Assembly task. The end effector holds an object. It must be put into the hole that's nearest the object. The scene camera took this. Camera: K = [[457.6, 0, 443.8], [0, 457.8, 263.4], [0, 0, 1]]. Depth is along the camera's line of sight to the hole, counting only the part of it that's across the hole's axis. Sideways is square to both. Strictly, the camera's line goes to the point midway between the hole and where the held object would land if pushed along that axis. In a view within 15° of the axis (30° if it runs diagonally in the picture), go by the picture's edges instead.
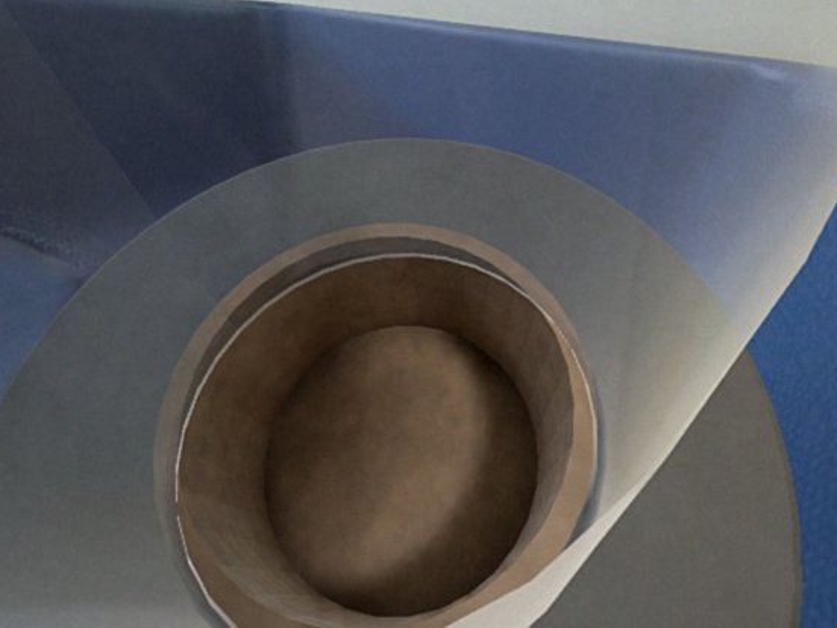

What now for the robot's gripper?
Swing the object's tail end 5 degrees closer to the camera, pivoting on its leading end. Shift the object 6 mm farther from the camera. Then push it straight in.

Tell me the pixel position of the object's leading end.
(388, 409)

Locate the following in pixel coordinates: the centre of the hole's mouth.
(378, 385)

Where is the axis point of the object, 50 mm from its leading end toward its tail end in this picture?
(278, 111)

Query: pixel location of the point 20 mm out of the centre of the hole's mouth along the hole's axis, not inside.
(358, 330)

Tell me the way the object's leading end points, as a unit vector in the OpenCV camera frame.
[0.05, 0.64, 0.76]

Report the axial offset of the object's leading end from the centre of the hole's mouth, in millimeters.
5 mm

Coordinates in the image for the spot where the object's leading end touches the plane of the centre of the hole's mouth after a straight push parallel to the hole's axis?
(391, 419)
